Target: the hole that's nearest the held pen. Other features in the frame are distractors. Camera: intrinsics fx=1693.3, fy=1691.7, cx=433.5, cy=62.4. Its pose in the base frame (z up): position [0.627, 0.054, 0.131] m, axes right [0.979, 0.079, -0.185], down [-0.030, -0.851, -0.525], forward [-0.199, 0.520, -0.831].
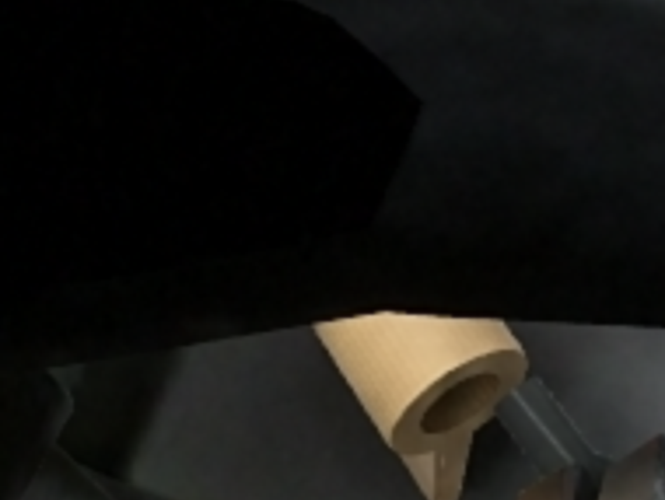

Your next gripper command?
Swing the held pen's rear end 2° left and 13° closer to the camera, pivoting on its leading end. Shift the held pen 5 mm left and 1 mm farther from the camera. Then push it straight in.
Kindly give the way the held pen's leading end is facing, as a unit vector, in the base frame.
[-0.62, 0.75, 0.22]
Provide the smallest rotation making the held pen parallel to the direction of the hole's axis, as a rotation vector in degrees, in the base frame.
[-10, -8, -3]
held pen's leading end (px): (515,393)
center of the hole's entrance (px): (460,403)
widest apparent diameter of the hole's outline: 94 px
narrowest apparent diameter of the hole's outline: 36 px
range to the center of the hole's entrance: 18.7 cm
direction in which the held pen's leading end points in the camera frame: [-0.59, -0.74, 0.33]
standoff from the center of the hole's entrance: 3 mm
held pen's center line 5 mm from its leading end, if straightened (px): (540,429)
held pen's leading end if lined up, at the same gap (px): (475,426)
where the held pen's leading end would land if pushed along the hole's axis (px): (499,371)
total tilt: 13°
